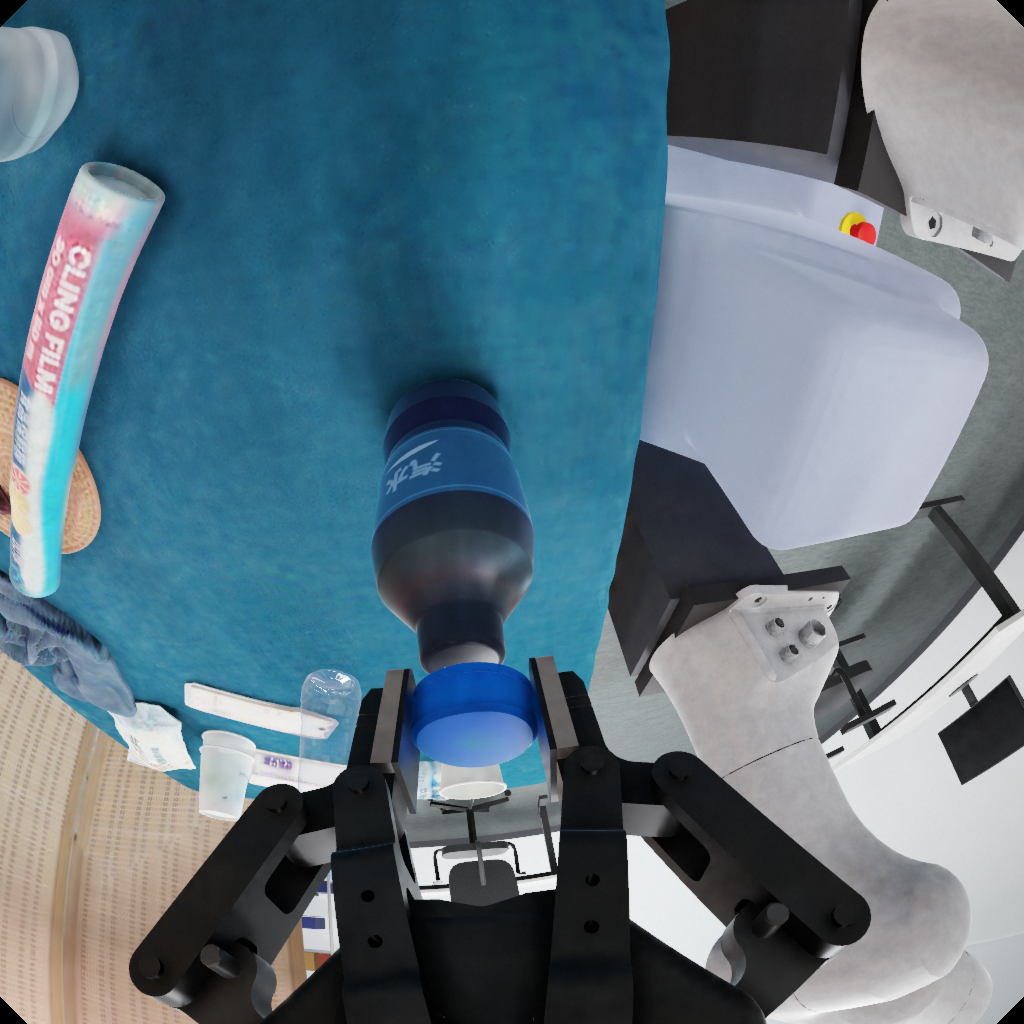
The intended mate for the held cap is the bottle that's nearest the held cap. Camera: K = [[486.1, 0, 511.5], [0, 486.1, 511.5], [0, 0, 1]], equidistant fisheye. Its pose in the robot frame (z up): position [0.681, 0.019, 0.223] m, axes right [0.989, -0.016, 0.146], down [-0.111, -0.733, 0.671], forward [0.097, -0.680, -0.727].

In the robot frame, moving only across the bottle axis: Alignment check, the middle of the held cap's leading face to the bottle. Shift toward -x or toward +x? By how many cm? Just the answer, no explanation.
0.22 cm -x
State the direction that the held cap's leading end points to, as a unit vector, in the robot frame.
[0.03, -0.19, -0.98]
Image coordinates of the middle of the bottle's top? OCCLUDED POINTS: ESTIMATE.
(463, 663)
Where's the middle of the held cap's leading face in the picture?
(473, 698)
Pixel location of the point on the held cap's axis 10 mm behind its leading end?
(475, 726)
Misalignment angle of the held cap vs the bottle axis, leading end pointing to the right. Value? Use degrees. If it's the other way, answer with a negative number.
+2.0
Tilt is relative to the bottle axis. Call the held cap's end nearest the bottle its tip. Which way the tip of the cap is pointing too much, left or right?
It points too much to the right.
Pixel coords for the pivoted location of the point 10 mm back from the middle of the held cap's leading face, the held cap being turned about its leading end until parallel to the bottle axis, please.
(477, 729)
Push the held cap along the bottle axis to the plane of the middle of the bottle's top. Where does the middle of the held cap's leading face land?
(467, 649)
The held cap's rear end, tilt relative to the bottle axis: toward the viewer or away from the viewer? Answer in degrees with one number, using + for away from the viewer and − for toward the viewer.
-11.1
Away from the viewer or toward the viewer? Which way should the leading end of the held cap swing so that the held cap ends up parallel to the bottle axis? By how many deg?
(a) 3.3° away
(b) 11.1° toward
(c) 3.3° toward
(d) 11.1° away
b
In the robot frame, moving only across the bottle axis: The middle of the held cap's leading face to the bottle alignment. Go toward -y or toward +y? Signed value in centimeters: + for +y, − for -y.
-0.85
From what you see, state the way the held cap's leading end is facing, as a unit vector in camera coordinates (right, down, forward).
[-0.11, -0.52, 0.85]
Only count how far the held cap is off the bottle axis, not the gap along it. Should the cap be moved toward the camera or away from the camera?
away from the camera
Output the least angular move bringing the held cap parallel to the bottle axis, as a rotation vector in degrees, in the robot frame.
[11, 2, 0]
